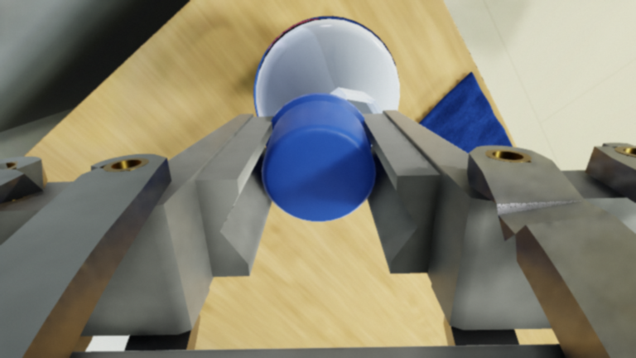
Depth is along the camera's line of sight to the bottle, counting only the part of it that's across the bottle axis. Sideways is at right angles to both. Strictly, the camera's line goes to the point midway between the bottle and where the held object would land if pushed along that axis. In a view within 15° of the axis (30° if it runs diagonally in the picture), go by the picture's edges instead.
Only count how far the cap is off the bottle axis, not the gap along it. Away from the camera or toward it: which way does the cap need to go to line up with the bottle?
away
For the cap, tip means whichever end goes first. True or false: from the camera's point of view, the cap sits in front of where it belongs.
True
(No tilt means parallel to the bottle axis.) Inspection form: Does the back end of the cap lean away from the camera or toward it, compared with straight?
The back end leans 5° away from the camera.
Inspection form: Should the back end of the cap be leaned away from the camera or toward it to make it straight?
The back end should be leaned 5° toward the camera.
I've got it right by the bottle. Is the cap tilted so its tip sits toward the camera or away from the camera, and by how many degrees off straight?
Tip toward the camera, 5°
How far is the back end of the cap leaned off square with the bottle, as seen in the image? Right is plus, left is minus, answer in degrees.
-8°
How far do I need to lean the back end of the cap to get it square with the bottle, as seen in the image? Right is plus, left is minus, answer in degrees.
8°
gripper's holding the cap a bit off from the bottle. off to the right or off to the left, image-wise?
to the left
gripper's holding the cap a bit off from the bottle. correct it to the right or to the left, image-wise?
to the right
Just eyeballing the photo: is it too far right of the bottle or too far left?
It's too far left.
